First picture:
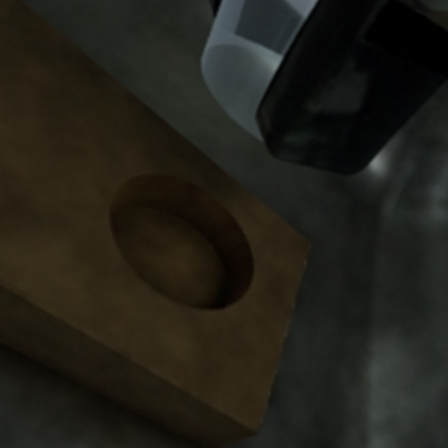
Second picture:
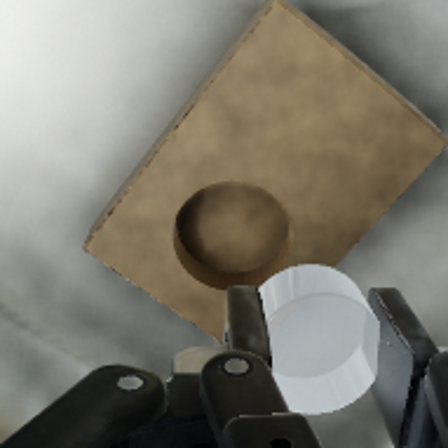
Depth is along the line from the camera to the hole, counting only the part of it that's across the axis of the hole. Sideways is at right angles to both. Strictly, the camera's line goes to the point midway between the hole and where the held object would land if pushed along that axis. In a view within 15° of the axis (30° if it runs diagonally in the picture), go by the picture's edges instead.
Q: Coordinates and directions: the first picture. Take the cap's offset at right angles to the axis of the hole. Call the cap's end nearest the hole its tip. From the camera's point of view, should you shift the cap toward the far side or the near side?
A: The near side

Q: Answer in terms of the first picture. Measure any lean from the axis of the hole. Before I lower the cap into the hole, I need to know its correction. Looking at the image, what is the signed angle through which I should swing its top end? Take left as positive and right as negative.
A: -8°
